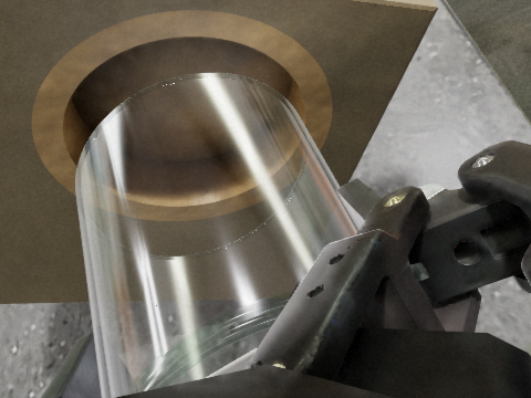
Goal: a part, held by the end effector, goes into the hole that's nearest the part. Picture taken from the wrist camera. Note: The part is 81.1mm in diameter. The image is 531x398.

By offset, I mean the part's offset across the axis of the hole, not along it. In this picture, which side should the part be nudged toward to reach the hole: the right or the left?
It should be nudged toward the left.

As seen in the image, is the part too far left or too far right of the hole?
Too far right

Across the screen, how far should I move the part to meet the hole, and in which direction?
1.6 mm to the left

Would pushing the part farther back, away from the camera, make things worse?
Yes

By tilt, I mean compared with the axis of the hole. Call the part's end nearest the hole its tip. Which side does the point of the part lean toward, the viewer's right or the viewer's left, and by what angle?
The viewer's left, 9°

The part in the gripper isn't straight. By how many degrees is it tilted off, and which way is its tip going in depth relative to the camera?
10°, tip away from the camera
